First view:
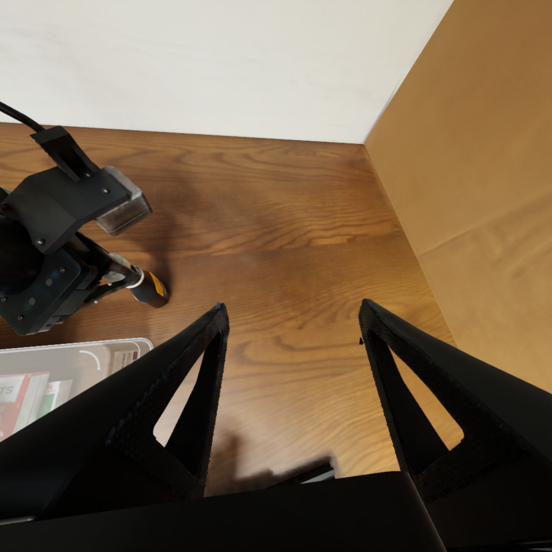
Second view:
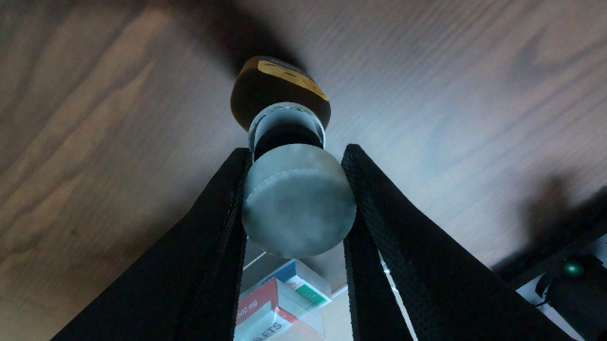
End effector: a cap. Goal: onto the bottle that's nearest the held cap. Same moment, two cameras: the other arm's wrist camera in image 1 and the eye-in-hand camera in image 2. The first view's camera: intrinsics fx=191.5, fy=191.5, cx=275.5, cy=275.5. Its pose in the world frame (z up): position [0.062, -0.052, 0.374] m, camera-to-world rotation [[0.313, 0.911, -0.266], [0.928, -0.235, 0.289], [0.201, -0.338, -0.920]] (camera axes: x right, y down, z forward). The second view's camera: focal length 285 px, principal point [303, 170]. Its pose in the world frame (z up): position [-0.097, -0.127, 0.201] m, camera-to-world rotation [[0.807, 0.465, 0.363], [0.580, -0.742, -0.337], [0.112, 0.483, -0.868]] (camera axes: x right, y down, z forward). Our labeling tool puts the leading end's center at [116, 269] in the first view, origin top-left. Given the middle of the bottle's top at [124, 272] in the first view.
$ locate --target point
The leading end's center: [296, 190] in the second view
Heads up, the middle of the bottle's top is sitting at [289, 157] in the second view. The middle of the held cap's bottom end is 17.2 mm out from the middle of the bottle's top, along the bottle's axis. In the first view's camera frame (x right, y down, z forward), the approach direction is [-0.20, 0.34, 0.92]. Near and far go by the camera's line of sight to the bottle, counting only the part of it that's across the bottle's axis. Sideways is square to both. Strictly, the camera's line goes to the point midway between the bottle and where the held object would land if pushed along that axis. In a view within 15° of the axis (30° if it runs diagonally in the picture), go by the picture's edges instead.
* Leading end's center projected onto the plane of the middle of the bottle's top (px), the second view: [291, 163]
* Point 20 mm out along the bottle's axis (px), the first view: [116, 267]
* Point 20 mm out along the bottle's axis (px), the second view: [294, 188]
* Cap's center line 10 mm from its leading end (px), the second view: [299, 210]
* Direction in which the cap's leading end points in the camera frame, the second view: [-0.10, -0.49, 0.87]
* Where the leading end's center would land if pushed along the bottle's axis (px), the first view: [123, 274]
